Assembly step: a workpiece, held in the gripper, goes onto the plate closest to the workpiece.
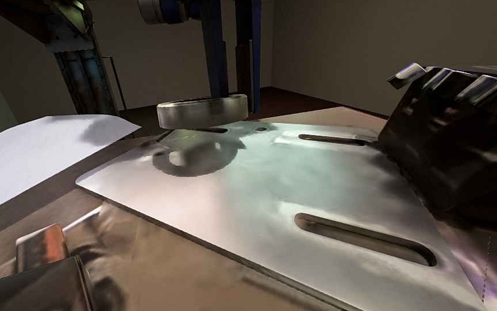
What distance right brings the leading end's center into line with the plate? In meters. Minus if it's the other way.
0.0275

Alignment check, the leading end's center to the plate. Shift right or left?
right

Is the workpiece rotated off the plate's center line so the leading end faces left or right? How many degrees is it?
1 degree right

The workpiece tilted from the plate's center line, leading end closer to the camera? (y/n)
yes

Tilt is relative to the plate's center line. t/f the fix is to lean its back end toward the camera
true

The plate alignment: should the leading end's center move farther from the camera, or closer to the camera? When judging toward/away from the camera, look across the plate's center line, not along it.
closer

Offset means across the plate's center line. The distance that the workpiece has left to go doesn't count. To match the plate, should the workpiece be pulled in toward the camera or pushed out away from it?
Pulled in
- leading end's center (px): (203, 119)
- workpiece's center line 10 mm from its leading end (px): (202, 106)
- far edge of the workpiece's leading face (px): (206, 113)
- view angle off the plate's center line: 58 degrees

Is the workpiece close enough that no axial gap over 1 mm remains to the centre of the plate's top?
no
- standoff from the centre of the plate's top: 0.0293 m
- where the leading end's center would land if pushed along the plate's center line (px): (207, 151)
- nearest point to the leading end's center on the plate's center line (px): (240, 119)
